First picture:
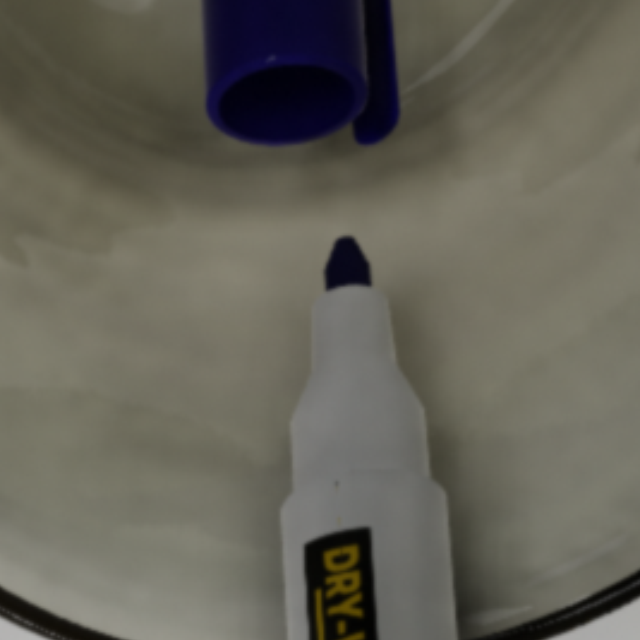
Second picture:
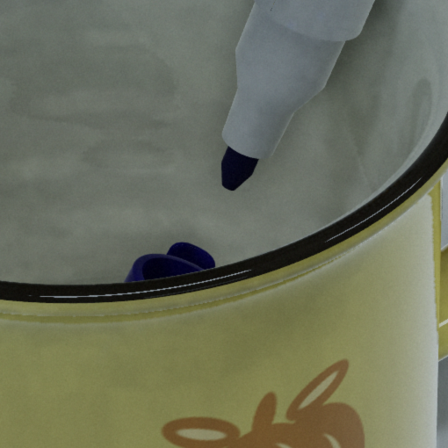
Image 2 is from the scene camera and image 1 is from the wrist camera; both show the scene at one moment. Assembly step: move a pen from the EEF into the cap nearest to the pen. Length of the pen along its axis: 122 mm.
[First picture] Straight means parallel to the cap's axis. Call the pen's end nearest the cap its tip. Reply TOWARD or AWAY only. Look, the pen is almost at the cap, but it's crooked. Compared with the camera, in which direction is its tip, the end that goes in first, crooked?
AWAY
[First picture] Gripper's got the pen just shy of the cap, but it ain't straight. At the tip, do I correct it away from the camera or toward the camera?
Toward
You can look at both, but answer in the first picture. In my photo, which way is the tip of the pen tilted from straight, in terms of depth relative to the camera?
Away from the camera
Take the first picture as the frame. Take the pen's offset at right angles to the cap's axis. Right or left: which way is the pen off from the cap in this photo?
It's off to the right.
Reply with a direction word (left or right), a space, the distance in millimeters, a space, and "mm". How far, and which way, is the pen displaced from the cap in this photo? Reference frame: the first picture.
right 4.9 mm
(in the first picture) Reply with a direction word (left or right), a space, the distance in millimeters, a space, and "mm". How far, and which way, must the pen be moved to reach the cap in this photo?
left 4.9 mm
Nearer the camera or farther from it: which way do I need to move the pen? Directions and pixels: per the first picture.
Nearer the camera.
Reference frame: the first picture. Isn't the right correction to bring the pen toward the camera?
Yes
